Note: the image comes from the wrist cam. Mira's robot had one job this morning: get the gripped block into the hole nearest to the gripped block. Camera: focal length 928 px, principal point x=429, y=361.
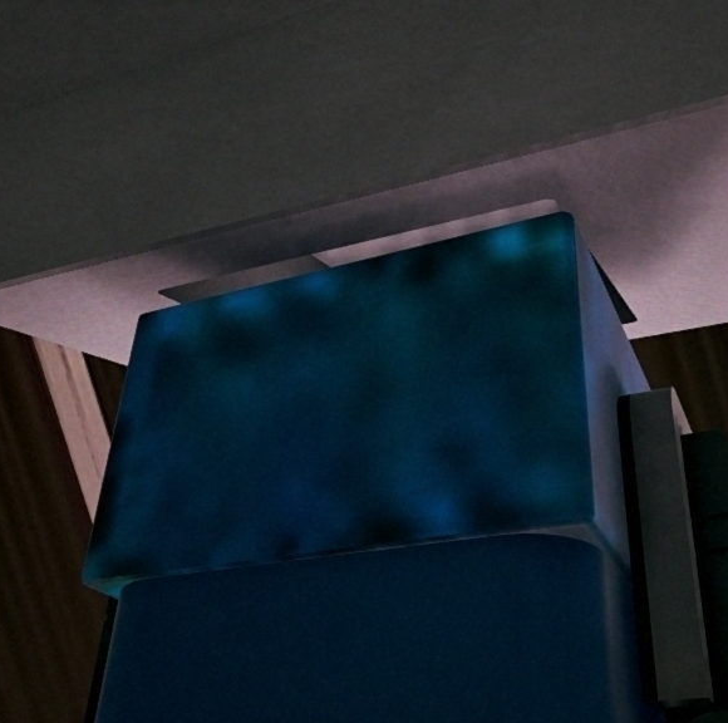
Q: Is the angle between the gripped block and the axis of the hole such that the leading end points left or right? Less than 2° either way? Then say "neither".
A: right
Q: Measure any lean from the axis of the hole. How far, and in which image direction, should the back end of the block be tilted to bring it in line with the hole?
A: 5° to the right
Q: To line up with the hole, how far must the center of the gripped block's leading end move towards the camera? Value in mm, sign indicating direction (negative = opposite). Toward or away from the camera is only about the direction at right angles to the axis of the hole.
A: -13.7
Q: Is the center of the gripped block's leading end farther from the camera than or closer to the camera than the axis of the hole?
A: closer
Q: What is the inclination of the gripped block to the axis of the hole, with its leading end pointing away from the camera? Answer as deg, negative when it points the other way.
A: +16
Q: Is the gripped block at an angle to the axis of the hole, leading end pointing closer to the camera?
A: no
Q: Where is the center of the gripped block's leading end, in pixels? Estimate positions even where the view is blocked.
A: x=428, y=378
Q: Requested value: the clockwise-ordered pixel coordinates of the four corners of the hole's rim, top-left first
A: x=153, y=291, x=552, y=197, x=639, y=321, x=344, y=375
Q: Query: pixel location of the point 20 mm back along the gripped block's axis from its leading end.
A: x=424, y=499
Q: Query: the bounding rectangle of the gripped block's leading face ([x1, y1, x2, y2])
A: [134, 206, 670, 482]
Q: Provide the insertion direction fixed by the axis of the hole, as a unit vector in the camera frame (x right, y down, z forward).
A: [-0.07, -0.96, 0.26]
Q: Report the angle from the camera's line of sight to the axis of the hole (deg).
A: 72
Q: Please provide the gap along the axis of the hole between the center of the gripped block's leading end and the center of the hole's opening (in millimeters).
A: 16.2
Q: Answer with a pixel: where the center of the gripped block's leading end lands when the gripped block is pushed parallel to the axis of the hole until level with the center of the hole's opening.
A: x=420, y=280
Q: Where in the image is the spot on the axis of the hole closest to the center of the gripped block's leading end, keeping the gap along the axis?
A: x=429, y=398
